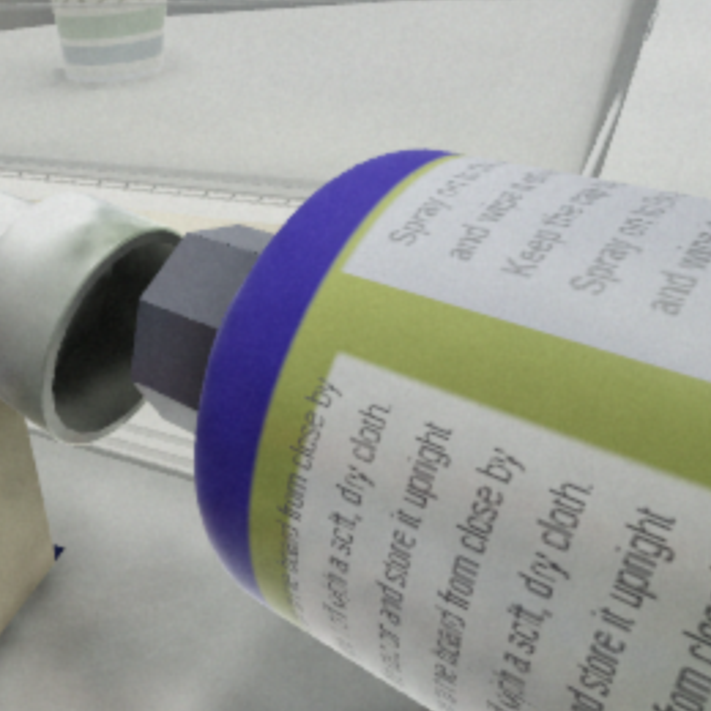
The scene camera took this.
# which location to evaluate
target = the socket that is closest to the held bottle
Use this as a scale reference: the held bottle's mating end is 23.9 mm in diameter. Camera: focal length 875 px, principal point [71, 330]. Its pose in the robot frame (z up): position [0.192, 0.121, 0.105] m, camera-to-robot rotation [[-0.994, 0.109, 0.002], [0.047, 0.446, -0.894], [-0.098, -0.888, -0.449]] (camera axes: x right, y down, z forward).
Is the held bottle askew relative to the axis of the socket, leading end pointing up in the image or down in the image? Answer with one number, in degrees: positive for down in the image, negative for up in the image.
5

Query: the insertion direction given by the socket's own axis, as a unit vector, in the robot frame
[0.68, -0.71, 0.20]

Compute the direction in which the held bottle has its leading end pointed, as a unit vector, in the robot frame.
[0.64, -0.77, 0.04]

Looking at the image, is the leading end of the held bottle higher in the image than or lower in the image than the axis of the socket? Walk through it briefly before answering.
Leading end at [200, 322], socket at [125, 340]
Gap along the axis ≈ 8.2 mm
Pushed straight in, it lands at [148, 295]
Its miss has a component of 50.4 px up in the image
Scale that way ≈ 7.77 px/mm
Offset = 50.4 / 7.77 = 6.5 mm
Answer: Higher

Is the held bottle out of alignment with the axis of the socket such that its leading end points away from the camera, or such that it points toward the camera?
Away

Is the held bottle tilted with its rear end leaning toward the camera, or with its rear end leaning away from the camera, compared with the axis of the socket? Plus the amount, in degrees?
Toward, 9°

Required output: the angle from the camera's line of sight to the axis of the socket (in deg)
60°

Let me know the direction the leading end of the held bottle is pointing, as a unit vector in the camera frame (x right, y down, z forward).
[-0.68, -0.31, 0.67]

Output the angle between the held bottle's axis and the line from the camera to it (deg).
56°
